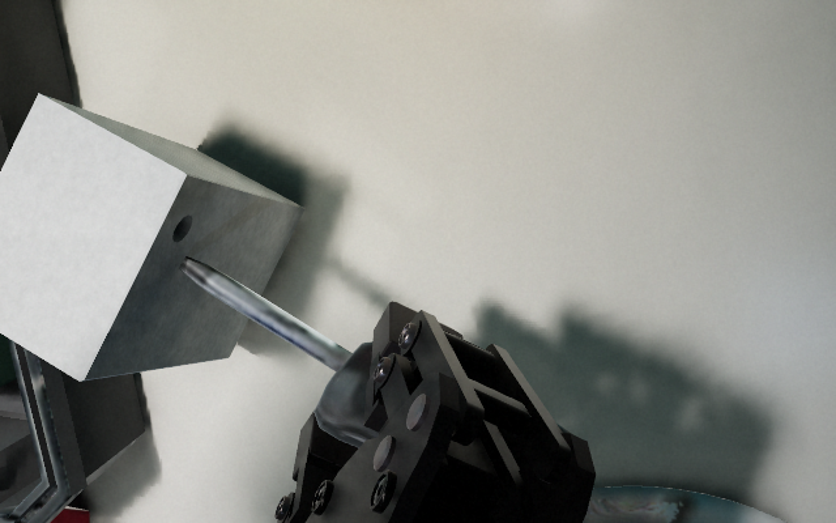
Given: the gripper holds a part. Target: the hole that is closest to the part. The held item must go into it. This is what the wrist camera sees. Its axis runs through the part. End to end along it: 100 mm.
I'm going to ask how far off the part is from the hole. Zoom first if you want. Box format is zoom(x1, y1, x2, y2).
zoom(140, 210, 320, 390)
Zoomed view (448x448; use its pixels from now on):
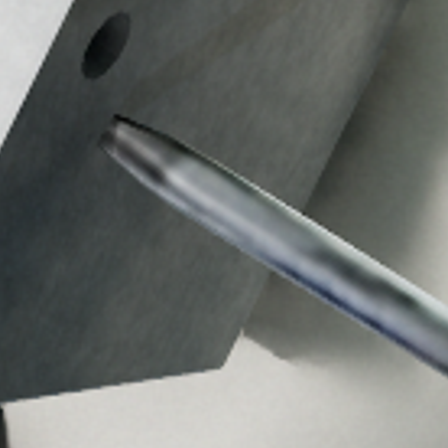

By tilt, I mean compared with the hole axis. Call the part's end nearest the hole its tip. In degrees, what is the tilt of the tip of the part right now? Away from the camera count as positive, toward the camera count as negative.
-14°

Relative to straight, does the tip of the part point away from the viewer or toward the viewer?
toward

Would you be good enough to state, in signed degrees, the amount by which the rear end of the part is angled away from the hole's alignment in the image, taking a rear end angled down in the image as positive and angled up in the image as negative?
+4°

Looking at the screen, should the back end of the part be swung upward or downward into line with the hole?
upward

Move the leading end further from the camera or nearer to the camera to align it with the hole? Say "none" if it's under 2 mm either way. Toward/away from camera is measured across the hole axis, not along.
Nearer

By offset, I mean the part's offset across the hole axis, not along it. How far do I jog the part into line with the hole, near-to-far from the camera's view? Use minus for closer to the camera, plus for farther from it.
-6 mm

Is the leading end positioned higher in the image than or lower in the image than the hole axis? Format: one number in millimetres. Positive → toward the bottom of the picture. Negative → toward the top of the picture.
+6

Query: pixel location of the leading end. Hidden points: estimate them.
(107, 129)

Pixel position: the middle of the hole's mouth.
(106, 45)

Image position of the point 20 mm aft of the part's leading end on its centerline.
(305, 260)

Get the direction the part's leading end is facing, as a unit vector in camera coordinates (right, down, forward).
[-0.83, -0.55, -0.04]

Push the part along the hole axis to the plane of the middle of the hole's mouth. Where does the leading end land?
(96, 123)

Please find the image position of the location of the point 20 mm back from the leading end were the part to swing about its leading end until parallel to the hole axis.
(304, 241)
